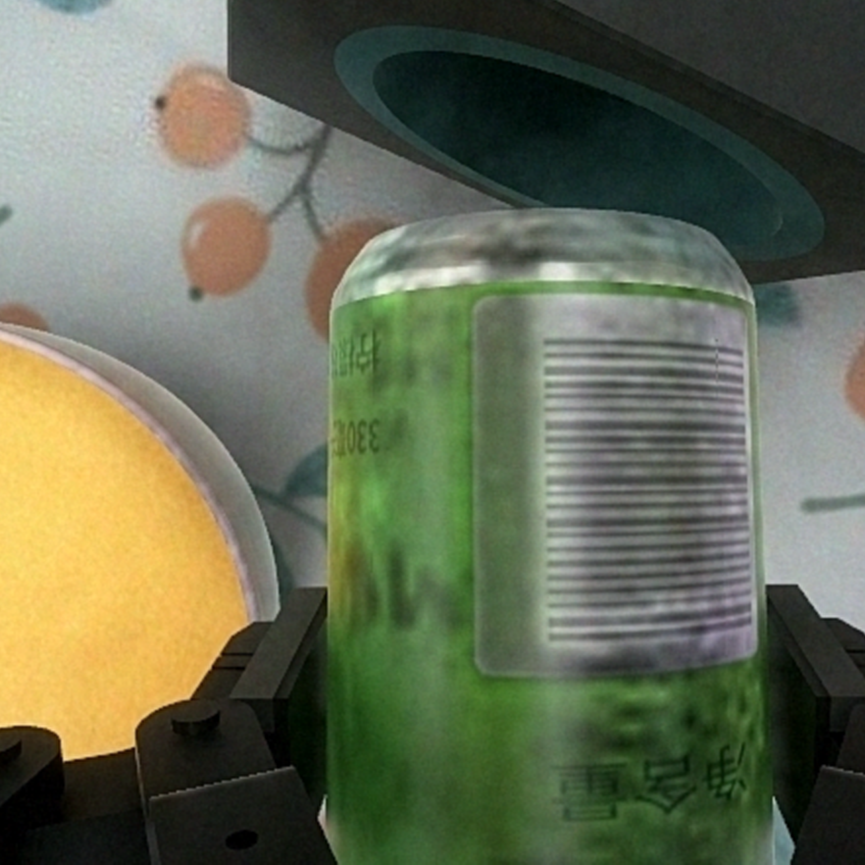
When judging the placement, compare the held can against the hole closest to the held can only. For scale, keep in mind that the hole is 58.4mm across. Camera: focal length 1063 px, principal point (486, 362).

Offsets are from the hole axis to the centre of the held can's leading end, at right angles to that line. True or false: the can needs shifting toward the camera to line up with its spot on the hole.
True
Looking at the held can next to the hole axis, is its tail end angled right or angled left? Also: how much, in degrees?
Right, 21 degrees
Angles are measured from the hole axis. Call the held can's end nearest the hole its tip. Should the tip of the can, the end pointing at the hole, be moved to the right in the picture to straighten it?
Yes
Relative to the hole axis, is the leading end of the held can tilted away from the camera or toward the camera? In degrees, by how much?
Away, 2 degrees
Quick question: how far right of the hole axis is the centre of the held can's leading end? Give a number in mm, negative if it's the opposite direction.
0.3
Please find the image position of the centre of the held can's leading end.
(539, 251)
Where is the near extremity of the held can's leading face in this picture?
(554, 205)
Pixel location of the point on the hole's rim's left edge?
(373, 84)
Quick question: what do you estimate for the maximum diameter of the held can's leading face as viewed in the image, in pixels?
367 px
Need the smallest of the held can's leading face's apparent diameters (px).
79 px
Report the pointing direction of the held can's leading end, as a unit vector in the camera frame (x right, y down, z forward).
[-0.01, -0.99, 0.11]
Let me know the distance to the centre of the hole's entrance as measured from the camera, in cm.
14.9 cm
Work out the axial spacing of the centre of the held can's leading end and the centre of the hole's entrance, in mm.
13.0 mm
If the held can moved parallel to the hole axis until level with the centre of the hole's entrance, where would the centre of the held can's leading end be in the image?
(572, 165)
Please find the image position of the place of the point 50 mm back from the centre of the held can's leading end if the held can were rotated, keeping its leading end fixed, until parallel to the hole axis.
(408, 594)
